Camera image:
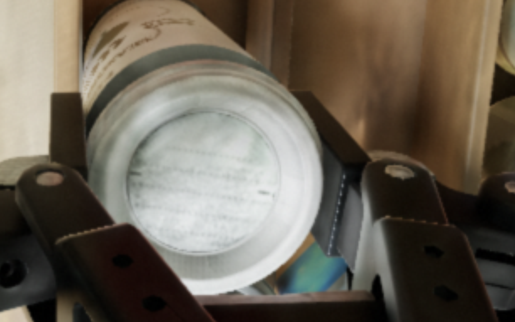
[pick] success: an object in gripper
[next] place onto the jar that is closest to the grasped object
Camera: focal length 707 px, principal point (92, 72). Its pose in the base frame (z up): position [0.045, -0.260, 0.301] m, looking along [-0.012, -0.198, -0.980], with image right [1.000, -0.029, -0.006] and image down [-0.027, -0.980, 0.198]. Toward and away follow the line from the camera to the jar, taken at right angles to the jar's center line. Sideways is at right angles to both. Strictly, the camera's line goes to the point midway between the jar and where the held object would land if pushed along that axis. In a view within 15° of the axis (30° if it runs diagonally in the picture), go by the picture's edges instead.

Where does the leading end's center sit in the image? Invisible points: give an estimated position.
(200, 178)
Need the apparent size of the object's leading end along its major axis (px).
244 px
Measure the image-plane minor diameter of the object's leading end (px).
224 px
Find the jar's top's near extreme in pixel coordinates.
(148, 53)
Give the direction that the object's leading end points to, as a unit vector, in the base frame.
[-0.04, 0.07, -1.00]
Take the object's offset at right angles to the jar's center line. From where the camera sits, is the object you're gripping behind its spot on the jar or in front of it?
Behind
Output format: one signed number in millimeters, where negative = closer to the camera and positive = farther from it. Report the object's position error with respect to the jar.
2.1
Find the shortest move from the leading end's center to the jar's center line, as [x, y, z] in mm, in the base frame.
[-0.7, 2.0, 0.0]
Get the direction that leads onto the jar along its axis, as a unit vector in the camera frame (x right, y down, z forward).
[0.01, -0.20, 0.98]
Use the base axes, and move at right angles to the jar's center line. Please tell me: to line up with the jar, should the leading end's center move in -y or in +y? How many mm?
+y, 2.0 mm
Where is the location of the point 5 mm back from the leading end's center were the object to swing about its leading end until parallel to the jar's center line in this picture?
(204, 187)
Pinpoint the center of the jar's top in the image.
(192, 158)
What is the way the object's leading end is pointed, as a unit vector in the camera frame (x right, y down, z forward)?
[-0.03, -0.26, 0.96]
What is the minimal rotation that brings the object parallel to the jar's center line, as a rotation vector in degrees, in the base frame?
[-4, -2, 0]
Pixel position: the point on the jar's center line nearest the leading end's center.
(197, 169)
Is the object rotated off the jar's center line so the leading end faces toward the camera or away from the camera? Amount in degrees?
Toward, 4 deg
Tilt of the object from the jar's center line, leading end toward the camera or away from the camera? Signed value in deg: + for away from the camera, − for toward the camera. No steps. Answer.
-4
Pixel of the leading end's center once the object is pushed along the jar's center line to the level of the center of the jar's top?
(196, 167)
